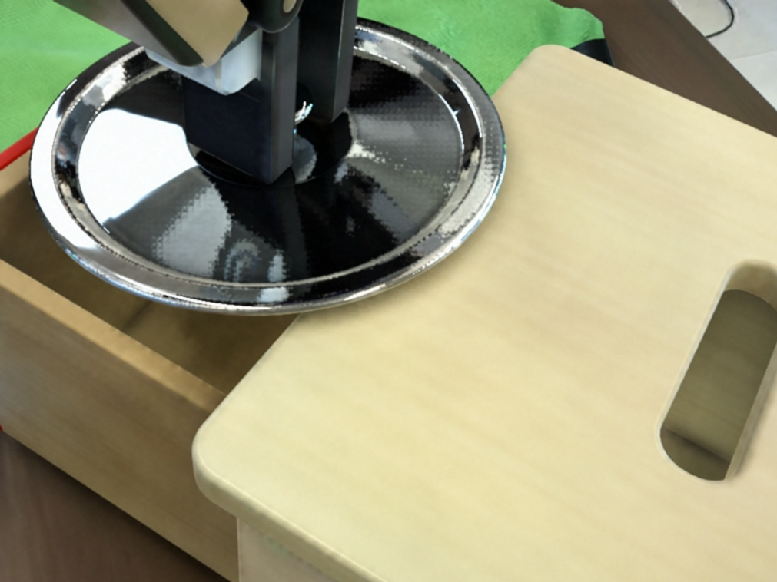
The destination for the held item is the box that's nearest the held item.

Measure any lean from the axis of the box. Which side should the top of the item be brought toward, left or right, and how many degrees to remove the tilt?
Right, 6°
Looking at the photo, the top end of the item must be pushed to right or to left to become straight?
right
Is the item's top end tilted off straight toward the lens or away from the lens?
Away from the lens, 3 degrees.
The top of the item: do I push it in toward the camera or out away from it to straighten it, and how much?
In toward the camera, 3 degrees
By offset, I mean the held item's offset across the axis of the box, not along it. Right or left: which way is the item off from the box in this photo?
It's off to the left.
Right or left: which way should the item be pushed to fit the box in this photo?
It should be pushed to the right.
